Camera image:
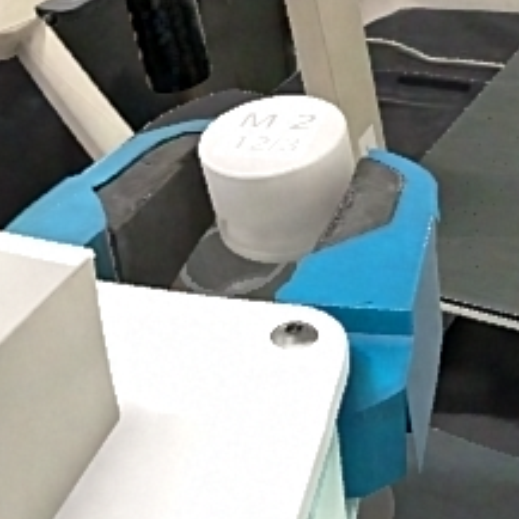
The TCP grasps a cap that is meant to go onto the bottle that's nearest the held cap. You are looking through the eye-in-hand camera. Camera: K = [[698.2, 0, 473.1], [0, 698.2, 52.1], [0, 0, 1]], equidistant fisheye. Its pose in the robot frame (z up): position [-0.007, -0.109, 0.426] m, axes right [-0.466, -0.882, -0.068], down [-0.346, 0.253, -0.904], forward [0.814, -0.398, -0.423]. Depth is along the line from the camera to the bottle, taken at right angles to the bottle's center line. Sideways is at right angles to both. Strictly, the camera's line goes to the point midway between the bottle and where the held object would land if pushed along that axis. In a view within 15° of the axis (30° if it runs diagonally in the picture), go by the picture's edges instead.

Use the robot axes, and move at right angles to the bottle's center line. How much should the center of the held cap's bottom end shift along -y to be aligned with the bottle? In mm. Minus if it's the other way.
-19.0
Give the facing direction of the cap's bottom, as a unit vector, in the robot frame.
[0.01, 0.01, -1.00]
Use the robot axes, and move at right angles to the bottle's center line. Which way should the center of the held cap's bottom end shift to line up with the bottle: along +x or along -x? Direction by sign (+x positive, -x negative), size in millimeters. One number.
9.4
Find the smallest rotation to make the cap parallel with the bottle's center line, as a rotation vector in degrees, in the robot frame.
[-1, 1, 0]
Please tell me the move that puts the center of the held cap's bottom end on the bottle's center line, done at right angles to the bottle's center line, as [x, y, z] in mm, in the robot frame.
[9.4, 19.0, 0.0]
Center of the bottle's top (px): [234, 256]
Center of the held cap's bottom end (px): [290, 213]
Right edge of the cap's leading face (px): [360, 193]
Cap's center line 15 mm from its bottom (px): [279, 169]
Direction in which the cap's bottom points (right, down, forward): [0.05, 0.90, 0.43]
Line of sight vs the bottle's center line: 52 degrees
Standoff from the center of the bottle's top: 15.6 mm
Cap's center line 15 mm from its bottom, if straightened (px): [279, 169]
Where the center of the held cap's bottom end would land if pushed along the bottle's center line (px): [302, 255]
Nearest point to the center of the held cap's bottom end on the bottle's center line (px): [220, 214]
